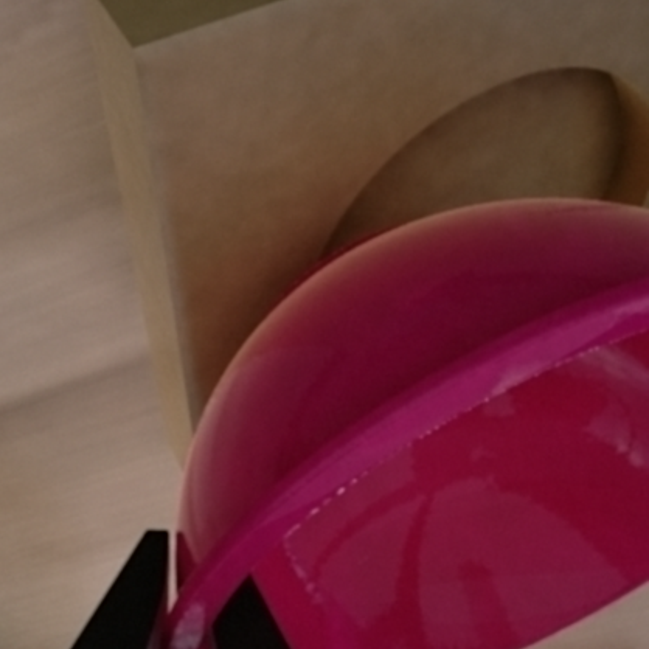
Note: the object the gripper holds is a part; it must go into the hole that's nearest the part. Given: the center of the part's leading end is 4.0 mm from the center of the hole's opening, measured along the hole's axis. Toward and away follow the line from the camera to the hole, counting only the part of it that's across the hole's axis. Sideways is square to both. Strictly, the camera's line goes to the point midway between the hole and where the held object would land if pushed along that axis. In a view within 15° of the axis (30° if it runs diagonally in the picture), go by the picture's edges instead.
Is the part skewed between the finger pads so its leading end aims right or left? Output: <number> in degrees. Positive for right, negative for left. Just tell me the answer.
-22
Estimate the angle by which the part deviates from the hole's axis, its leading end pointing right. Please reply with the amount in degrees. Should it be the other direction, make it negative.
+3
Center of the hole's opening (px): (479, 256)
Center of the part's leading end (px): (369, 330)
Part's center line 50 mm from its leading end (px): (509, 550)
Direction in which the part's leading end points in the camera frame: [-0.32, -0.79, 0.52]
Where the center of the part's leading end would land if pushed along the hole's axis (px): (359, 317)
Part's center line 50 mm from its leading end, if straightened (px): (521, 535)
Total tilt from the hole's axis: 5°
